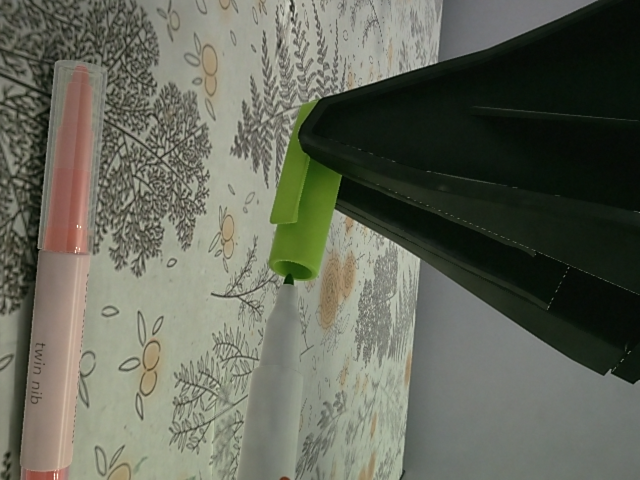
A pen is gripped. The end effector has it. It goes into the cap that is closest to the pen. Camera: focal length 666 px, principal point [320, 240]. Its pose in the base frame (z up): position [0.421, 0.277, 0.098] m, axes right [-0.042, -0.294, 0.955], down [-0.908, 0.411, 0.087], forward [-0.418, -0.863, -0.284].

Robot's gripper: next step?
Tilt the pen's back end 6° to the left and 10° away from the viewer, pivoting on its leading end. Move the pen 1.5 mm toward the viewer. Then push it straight in.
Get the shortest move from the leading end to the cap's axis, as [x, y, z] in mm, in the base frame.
[1.0, 0.8, 0.9]
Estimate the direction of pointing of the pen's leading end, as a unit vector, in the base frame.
[0.50, -0.85, -0.16]
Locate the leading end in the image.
[289, 273]
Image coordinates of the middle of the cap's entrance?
[292, 269]
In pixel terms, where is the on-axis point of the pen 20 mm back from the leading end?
[279, 359]
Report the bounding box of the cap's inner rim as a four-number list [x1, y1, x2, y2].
[273, 261, 311, 278]
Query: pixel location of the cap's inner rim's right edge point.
[312, 274]
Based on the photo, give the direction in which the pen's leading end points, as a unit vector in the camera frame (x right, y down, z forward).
[0.08, -0.82, 0.57]
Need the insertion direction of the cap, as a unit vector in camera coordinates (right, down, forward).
[0.21, -0.88, 0.42]
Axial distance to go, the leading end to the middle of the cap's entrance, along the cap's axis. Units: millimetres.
0.4 mm
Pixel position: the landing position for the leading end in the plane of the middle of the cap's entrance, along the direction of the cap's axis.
[290, 271]
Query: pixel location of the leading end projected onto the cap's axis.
[292, 271]
